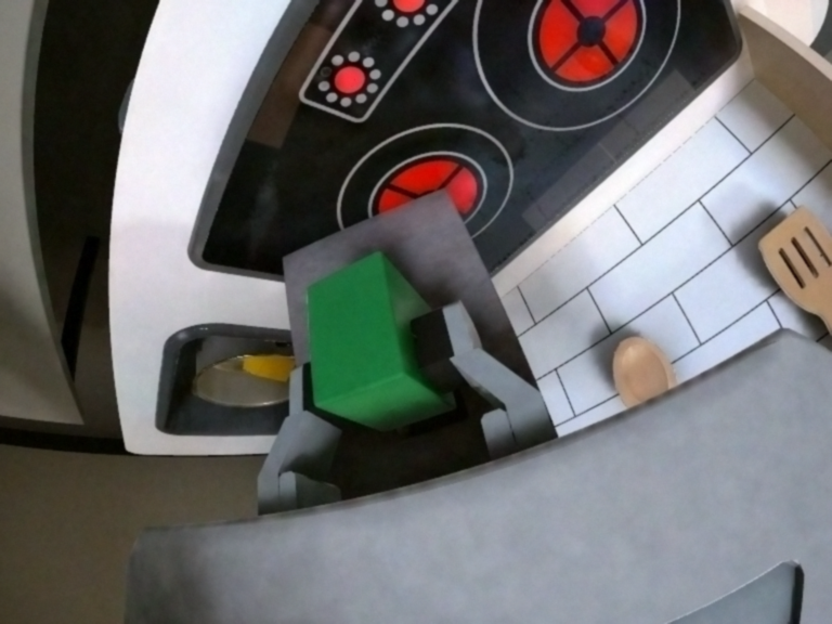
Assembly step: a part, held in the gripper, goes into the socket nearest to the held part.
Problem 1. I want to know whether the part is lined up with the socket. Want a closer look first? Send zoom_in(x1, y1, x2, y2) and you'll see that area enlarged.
zoom_in(300, 250, 540, 490)
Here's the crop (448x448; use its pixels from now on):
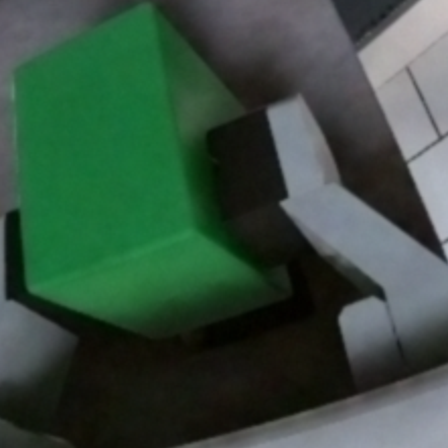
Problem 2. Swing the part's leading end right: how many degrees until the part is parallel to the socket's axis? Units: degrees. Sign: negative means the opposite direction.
-9.6
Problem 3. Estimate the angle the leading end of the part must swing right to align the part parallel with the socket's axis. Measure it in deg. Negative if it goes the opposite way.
-9.6
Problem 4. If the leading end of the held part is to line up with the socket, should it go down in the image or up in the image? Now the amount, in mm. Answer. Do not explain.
Up, 0.1 mm
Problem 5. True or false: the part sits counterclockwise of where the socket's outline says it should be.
False.
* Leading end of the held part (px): x=203, y=221
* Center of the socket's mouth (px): x=223, y=245
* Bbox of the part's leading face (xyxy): [126, 106, 296, 342]
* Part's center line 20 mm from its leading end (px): x=147, y=181
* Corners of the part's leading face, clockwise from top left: x=126, y=157, x=245, y=106, x=296, y=297, x=157, y=342
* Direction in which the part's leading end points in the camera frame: [0.41, 0.43, 0.80]
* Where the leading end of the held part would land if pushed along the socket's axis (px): x=226, y=245
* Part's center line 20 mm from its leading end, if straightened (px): x=167, y=183
